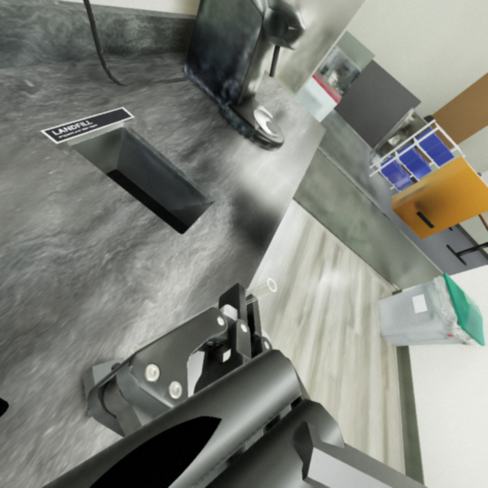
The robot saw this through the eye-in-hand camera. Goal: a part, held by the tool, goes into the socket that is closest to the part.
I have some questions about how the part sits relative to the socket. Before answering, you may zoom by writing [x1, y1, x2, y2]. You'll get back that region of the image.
[70, 290, 170, 390]
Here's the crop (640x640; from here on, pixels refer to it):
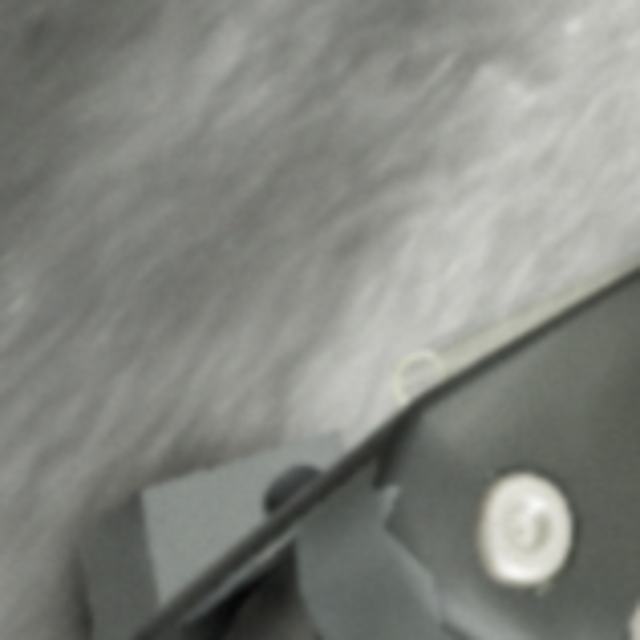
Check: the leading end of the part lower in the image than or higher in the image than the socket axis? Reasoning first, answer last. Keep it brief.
Leading end at [419, 380], socket at [298, 499]
Gap along the axis ≈ 35.2 mm
Pushed straight in, it lands at [334, 452]
Its miss has a component of 55.8 px toward the top of the picture
Scale that way ≈ 5.77 px/mm
Offset = 55.8 / 5.77 = 9.7 mm
Answer: higher
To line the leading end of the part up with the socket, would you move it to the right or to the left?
left
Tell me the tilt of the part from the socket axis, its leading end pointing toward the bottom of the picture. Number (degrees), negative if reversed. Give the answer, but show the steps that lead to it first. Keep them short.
Leading end at [419, 380]
30 mm back along its center line: [498, 342]
If it were straight, that would be at [499, 311]
The difference has a component of 27.5 px toward the bottom of the picture
At about 5.68 px/mm, that's 27.5 / 5.68 = 4.8 mm
Its rear end leans asin(4.8 / 30) = 9° that way, so its leading end points toward the top of the picture
Answer: -9
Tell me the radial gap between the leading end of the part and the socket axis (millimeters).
10.0
